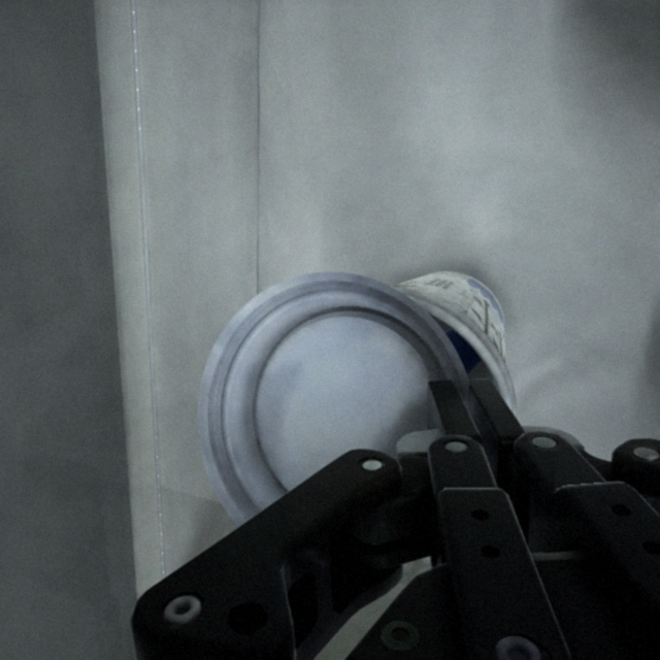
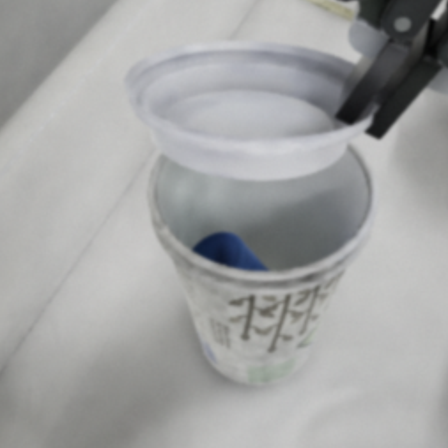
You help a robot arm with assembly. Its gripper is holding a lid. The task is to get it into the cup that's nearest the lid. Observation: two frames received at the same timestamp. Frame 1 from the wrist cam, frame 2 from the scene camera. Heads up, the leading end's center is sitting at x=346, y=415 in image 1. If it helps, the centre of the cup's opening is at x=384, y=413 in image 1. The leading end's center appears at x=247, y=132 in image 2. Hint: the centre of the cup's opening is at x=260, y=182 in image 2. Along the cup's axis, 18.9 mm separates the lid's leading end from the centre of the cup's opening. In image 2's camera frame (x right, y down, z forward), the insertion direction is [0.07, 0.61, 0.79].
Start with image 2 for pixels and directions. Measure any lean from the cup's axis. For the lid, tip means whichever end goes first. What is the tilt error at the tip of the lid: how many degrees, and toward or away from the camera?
17° toward the camera
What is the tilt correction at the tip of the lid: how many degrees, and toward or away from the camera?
17° away from the camera
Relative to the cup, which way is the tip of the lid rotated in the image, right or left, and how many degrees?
Left, 3 degrees
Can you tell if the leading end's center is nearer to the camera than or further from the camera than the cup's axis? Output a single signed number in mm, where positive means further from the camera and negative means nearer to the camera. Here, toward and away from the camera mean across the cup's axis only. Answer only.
+8.2
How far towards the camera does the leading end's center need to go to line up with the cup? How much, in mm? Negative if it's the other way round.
+8.2
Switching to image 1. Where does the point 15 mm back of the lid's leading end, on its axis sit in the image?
x=329, y=419
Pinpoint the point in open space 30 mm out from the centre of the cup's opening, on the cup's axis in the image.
x=357, y=450
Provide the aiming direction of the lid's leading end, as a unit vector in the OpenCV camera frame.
[0.38, 0.03, 0.92]
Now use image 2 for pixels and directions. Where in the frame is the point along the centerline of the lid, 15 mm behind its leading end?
x=251, y=95
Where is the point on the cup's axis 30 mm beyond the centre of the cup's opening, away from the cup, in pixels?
x=263, y=125
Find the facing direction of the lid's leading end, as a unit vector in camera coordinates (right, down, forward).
[-0.02, 0.81, 0.58]
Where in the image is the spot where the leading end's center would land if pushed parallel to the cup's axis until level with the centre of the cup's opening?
x=247, y=167
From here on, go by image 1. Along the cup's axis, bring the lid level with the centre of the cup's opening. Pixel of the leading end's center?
x=364, y=394
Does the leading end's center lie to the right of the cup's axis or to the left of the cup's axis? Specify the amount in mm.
7.7 mm left
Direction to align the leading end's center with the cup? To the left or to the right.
right
